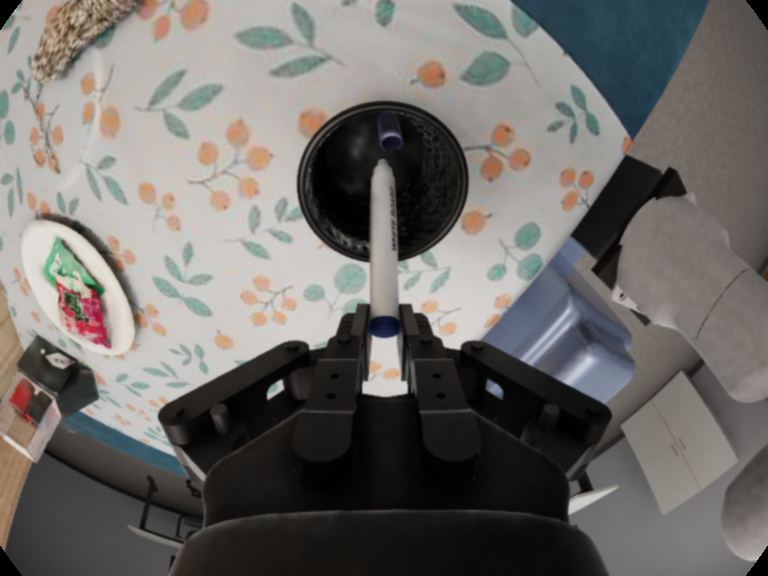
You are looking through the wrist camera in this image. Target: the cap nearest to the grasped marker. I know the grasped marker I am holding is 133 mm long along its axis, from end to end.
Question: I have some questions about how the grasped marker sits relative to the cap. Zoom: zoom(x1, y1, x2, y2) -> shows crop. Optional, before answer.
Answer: zoom(350, 110, 450, 210)
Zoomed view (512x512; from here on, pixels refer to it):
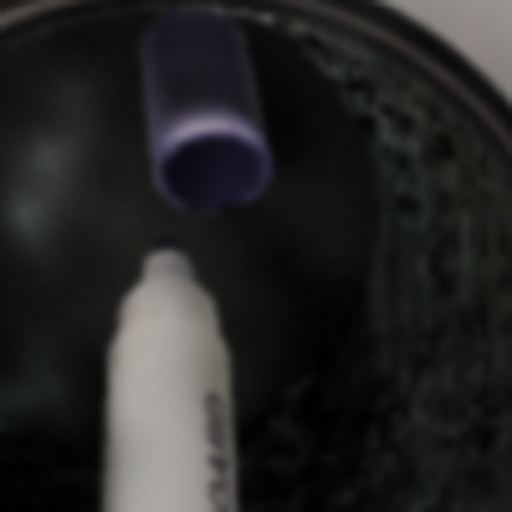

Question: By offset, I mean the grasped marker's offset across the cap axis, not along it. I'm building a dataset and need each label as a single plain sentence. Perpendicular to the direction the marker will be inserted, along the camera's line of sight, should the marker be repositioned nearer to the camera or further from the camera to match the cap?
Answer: It should be repositioned nearer to the camera.

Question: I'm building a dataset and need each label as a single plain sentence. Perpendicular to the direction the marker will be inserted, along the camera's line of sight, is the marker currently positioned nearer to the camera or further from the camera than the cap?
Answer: It is positioned further from the camera.

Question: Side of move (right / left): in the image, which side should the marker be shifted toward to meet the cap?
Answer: Right

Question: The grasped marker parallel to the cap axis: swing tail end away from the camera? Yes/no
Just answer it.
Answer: Yes

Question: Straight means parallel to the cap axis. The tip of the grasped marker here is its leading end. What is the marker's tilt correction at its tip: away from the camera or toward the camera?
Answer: The tip needs 9° toward the camera.

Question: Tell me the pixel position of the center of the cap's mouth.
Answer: (213, 172)

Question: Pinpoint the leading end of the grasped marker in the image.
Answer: (166, 243)

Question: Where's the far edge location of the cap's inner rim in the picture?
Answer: (217, 207)

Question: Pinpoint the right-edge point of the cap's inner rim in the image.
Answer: (263, 166)

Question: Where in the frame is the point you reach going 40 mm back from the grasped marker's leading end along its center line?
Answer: (169, 431)

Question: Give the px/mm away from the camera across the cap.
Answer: 5.3

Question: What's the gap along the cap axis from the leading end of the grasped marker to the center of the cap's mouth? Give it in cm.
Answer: 0.36 cm

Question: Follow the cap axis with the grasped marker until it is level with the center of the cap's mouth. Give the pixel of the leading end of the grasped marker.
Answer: (164, 225)
